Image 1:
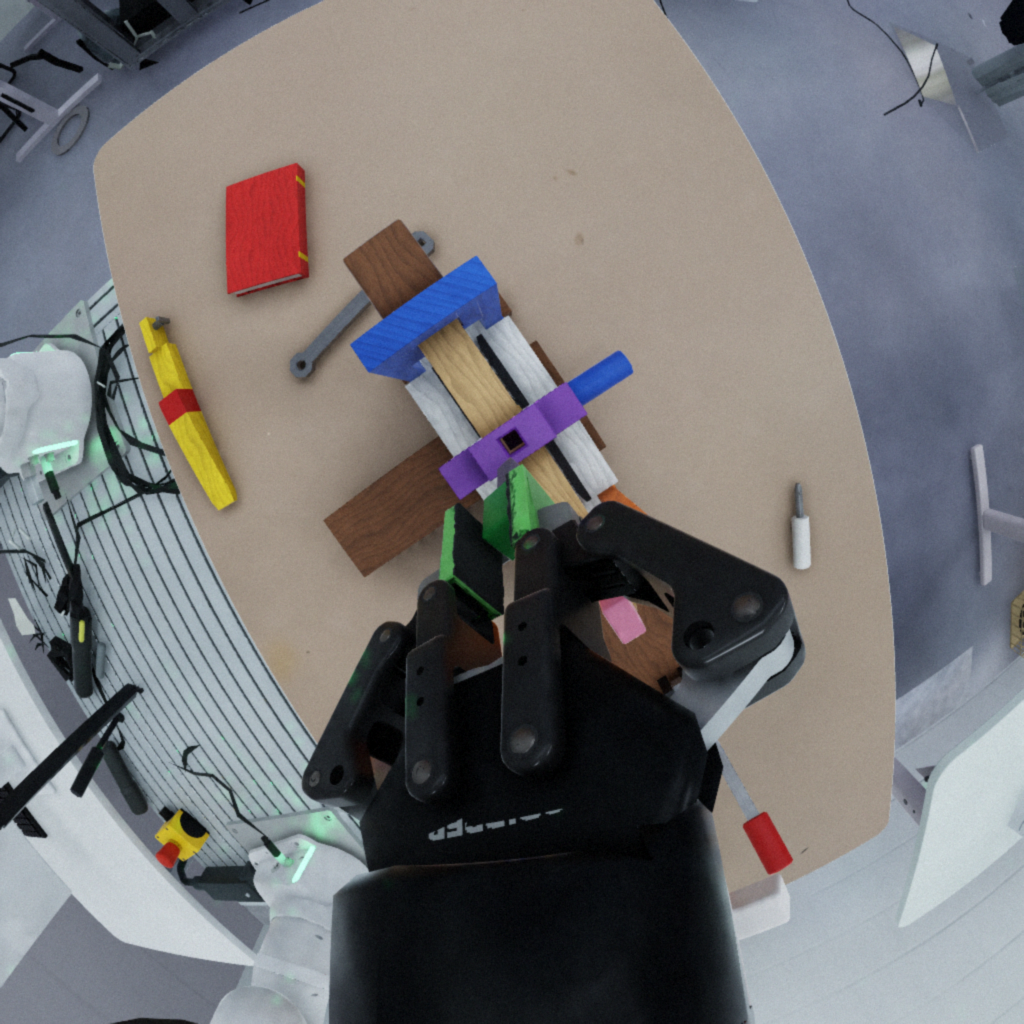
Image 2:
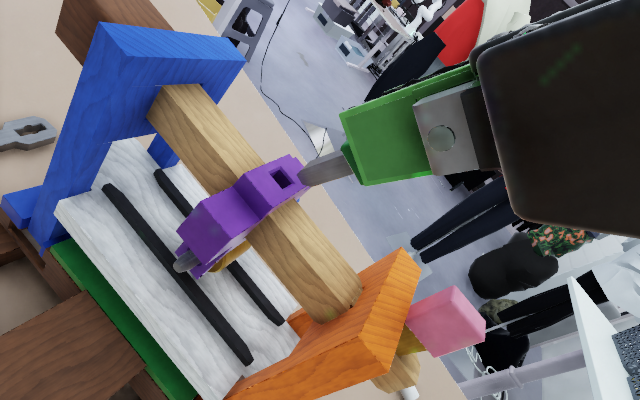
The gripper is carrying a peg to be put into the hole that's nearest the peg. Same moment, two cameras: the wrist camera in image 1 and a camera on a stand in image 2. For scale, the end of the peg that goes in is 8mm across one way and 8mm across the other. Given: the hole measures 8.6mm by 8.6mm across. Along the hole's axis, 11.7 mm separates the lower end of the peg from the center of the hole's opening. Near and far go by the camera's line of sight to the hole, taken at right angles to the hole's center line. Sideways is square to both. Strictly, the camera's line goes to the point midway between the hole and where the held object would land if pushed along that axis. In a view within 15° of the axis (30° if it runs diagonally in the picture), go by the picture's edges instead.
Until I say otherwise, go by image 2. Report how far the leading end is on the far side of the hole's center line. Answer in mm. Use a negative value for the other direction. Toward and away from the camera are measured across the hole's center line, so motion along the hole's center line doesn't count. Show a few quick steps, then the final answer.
Leading end at (302, 176), hole at (282, 178)
Gap along the axis ≈ 11.7 mm
Pushed straight in, it lands at (285, 193)
Its miss has a component of 8.2 px to the near side
Scale that way ≈ 1.34 px/mm
Offset = 8.2 / 1.34 = 6.1 mm
So: -6.1

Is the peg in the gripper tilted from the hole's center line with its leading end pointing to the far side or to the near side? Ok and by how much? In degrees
far side, 14 deg

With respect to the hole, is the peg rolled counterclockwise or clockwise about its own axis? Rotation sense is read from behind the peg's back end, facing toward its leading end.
counterclockwise

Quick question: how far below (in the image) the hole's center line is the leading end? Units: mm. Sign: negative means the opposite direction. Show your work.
Leading end at (302, 176), hole at (282, 178)
Gap along the axis ≈ 11.7 mm
Pushed straight in, it lands at (285, 193)
Its miss has a component of 13.1 px toward the bottom of the picture
Scale that way ≈ 2.34 px/mm
Offset = 13.1 / 2.34 = 5.6 mm
So: 5.6

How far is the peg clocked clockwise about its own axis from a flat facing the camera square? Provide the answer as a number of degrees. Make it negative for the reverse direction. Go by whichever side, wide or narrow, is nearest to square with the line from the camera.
-19
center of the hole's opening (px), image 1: (512, 442)
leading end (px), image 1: (510, 464)
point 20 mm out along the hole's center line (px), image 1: (511, 445)
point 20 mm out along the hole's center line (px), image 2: (310, 149)
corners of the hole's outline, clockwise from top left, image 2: (269, 172), (280, 167), (294, 183), (283, 189)
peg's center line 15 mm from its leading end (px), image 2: (329, 167)
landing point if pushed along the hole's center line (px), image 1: (510, 461)

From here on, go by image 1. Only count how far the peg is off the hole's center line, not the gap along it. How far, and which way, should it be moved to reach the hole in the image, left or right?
0.7 mm right

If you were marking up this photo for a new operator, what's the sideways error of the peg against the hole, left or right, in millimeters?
Left, 0.7 mm
